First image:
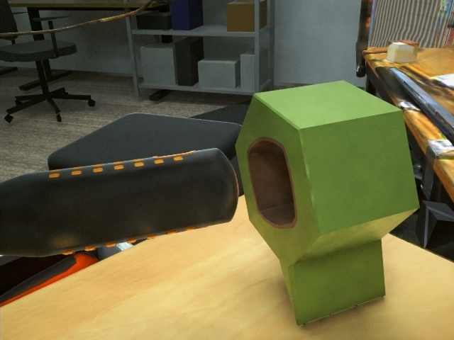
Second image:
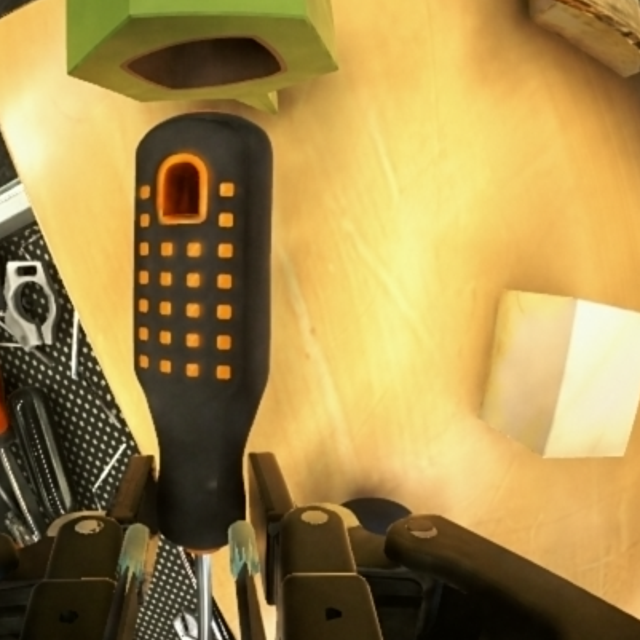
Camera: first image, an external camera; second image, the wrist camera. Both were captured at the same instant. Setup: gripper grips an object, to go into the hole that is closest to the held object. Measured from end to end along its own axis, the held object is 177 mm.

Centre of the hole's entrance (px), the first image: (269, 182)
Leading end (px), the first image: (235, 183)
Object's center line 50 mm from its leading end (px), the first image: (88, 207)
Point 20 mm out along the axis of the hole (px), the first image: (218, 194)
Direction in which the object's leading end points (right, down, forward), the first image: [0.95, -0.15, 0.28]
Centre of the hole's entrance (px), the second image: (206, 65)
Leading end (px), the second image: (207, 113)
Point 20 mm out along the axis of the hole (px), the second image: (211, 142)
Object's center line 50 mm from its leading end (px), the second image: (205, 325)
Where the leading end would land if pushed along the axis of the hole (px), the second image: (204, 62)
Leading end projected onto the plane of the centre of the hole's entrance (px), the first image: (269, 175)
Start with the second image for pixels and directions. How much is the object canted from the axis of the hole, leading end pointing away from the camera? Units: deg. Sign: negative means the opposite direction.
1.1
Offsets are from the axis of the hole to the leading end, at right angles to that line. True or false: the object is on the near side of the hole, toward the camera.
True
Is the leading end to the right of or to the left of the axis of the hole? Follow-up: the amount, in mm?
Left, 0.4 mm
